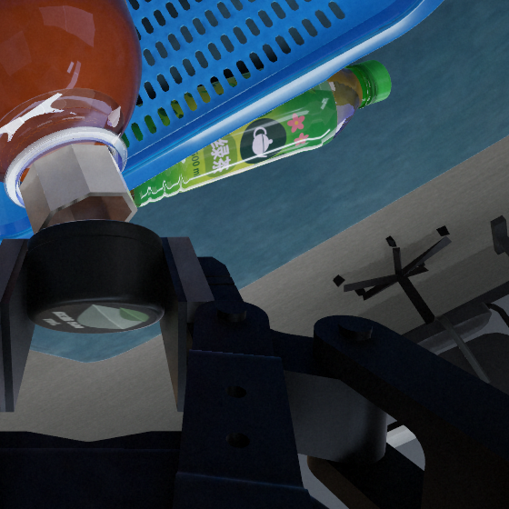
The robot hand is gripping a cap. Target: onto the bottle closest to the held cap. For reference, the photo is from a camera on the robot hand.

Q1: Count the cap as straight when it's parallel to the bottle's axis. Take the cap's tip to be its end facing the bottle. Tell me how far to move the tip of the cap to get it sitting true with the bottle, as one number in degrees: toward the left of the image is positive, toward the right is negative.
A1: 19°
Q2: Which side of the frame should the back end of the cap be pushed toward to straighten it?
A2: Right
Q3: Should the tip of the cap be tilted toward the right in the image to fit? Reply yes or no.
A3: no
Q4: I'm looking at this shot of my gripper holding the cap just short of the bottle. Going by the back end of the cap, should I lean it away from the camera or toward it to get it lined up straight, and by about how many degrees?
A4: Toward the camera, 6°
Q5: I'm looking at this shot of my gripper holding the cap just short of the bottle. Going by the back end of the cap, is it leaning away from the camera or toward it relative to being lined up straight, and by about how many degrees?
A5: Away from the camera, 6°
